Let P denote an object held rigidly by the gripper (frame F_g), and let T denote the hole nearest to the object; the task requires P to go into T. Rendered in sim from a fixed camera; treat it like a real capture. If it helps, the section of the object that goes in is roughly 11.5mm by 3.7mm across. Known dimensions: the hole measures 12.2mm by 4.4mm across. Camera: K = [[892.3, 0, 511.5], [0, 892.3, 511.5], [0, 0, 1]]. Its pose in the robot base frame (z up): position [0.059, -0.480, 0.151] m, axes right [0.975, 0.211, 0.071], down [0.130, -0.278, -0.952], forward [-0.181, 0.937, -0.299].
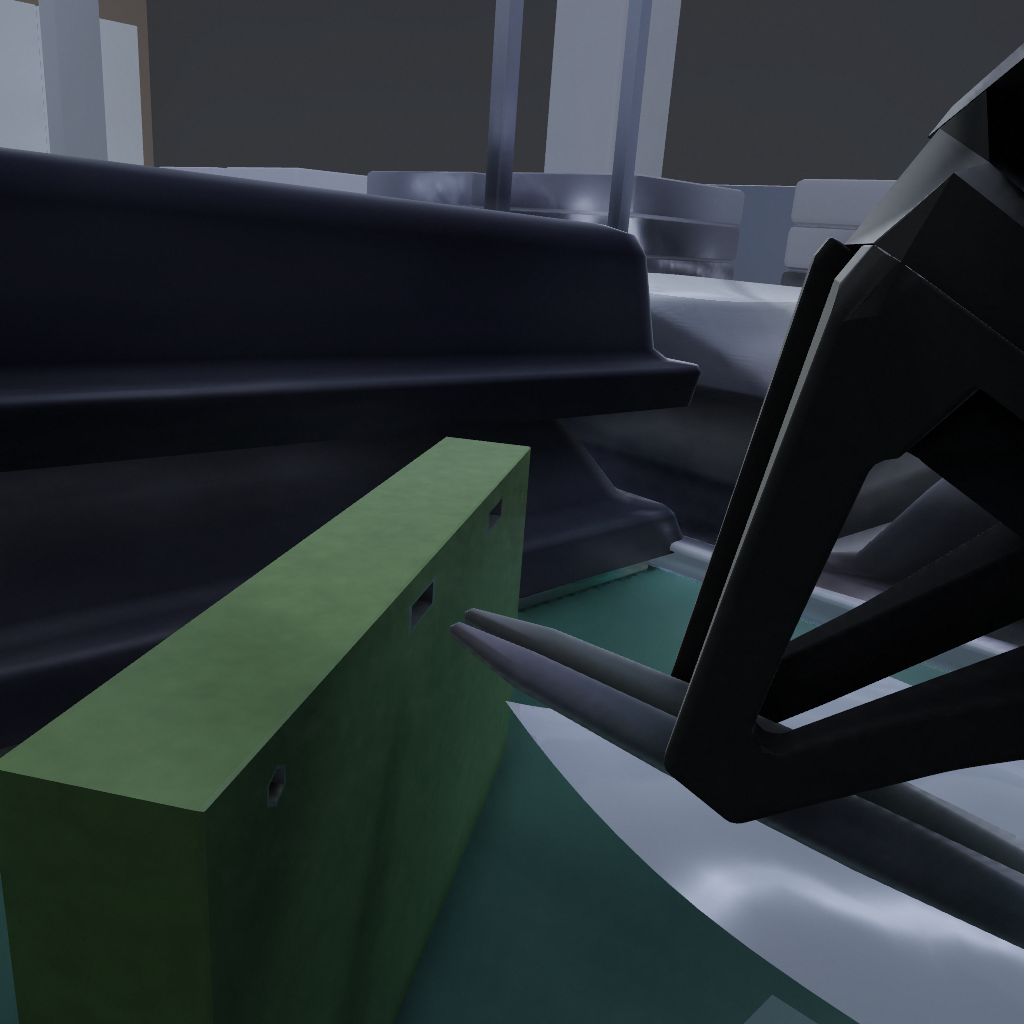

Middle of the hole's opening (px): (422, 604)
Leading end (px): (455, 619)
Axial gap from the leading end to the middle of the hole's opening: 7.1 mm
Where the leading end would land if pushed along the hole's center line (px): (415, 613)
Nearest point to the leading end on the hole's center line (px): (461, 610)

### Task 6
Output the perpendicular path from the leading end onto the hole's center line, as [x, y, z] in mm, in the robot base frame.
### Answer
[0.0, 3.9, 0.0]

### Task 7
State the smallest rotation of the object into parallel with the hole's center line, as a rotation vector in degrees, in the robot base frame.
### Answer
[0, -16, 4]

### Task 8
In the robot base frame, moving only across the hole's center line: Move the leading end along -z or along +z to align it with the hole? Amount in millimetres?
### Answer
0.0 mm

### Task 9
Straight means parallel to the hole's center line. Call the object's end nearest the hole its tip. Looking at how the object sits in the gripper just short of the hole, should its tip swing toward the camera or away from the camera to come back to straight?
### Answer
Its tip should swing 3.3° away from the camera.

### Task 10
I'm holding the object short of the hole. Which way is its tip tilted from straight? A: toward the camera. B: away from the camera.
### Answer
A

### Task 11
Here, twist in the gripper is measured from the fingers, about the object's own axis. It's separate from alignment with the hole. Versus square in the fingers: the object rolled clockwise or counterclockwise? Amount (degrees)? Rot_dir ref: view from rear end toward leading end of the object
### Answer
Counterclockwise, 6.6°

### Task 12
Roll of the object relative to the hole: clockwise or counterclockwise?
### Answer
Counterclockwise

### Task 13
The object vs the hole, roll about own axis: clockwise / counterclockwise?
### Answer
Counterclockwise

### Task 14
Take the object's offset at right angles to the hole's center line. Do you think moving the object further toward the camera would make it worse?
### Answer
Yes

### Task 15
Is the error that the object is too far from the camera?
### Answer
No

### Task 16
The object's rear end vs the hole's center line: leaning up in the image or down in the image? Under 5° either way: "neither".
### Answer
Down
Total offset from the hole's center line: 3.9 mm
